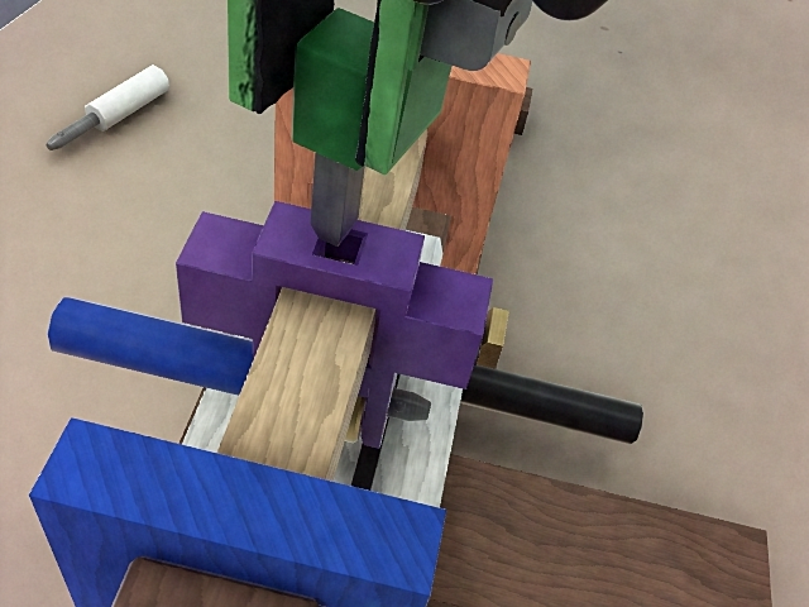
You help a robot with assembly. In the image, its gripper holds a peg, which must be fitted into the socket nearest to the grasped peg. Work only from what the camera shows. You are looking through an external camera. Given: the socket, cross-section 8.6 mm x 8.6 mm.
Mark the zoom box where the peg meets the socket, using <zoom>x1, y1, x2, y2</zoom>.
<zoom>240, 140, 430, 330</zoom>
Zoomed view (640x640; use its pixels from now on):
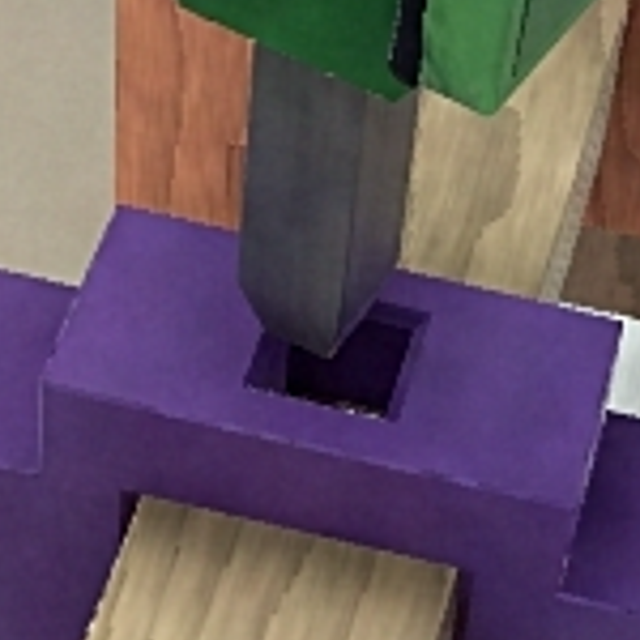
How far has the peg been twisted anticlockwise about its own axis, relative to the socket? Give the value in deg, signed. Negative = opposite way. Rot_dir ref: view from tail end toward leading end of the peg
-16
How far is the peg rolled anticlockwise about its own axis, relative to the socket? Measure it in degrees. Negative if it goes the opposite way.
-16
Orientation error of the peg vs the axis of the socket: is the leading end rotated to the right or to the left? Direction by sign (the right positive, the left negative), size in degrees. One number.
0
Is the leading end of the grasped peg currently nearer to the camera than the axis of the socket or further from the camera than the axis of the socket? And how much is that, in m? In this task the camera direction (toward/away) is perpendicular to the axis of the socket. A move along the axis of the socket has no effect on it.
Further, 0.001 m
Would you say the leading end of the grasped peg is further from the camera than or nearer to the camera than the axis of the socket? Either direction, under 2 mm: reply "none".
none
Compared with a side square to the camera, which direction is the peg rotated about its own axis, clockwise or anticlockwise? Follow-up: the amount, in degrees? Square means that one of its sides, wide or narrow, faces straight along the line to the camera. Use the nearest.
Clockwise, 26°
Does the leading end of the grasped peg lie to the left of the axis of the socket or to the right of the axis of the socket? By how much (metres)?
Left, 0.002 m
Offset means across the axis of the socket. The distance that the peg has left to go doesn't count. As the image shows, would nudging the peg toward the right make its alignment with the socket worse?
No
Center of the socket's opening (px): x=338, y=349
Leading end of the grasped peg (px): x=313, y=323
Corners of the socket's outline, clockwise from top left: x=288, y=286, x=422, y=317, x=390, y=414, x=252, y=382
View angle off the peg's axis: 44°
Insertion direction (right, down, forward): [-0.12, 0.64, 0.76]
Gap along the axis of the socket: 0.001 m
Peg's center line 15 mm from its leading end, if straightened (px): x=327, y=158
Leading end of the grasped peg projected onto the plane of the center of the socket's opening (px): x=312, y=335
